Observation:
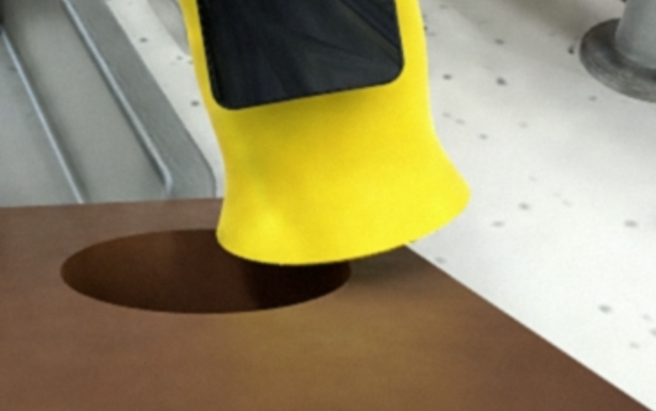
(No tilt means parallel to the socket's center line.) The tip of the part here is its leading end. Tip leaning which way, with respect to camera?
Away from the camera.
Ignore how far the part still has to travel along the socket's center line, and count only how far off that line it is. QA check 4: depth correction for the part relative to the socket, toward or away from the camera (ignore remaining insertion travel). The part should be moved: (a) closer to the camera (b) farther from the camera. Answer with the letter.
a
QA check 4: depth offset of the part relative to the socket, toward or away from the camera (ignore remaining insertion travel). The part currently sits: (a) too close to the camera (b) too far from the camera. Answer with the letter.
b
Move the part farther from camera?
No
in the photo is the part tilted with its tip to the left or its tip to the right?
right
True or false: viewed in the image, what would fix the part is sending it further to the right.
False
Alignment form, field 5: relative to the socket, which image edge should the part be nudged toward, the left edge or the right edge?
Left edge
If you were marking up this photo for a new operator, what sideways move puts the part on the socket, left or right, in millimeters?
Left, 18 mm
